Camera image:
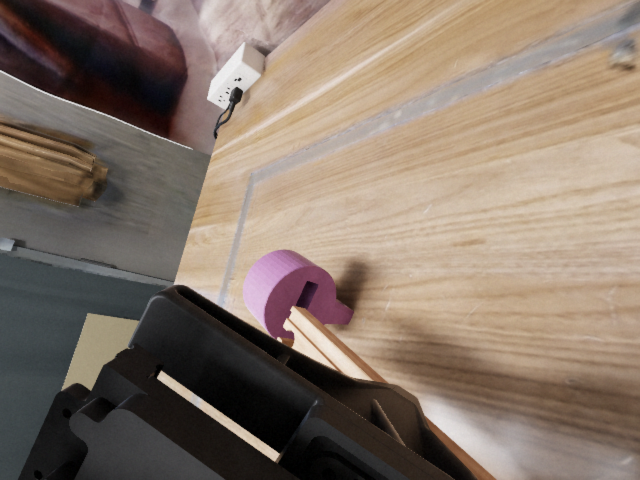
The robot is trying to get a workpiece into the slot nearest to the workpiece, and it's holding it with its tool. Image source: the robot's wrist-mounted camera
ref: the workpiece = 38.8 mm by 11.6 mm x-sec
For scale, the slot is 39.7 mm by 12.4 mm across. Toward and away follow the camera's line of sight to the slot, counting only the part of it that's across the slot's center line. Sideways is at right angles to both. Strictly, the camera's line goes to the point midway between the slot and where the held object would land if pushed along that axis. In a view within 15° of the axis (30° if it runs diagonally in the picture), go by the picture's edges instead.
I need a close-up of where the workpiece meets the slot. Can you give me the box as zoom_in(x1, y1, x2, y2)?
zoom_in(190, 230, 360, 400)
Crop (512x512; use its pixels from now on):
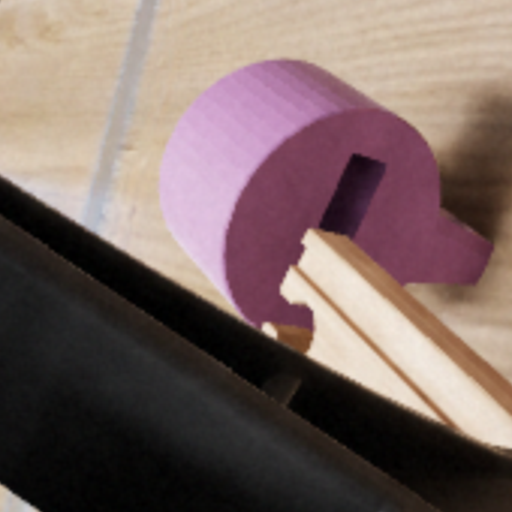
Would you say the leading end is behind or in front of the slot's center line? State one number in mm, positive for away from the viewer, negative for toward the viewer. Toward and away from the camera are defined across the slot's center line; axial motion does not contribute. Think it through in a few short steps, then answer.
Leading end at (291, 307), slot at (338, 227)
Gap along the axis ≈ 24.8 mm
Pushed straight in, it lands at (244, 257)
Its miss has a component of 49.0 px toward the viewer
Scale that way ≈ 3.08 px/mm
Offset = 49.0 / 3.08 = 15.9 mm
So: -15.9
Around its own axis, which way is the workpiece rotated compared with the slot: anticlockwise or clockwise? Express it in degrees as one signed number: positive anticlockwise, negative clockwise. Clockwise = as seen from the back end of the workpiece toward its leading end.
1
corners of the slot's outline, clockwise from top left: (352, 152), (388, 163), (325, 301), (287, 293)
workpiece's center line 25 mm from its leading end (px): (347, 368)
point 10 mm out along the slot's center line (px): (358, 245)
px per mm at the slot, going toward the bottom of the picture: 3.9
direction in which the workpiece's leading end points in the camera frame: [-0.54, -0.30, 0.78]
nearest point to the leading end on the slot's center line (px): (390, 272)
